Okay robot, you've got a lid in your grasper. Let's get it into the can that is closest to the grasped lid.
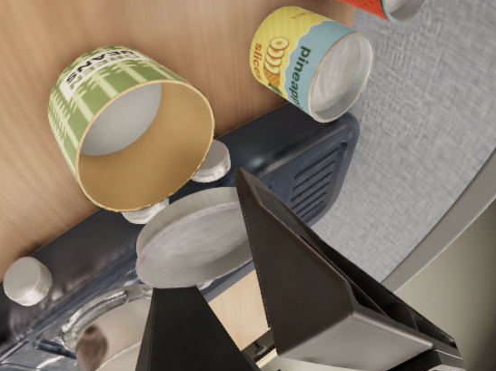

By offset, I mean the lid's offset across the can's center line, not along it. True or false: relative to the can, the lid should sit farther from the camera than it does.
False

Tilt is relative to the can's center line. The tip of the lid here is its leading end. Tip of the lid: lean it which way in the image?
Left
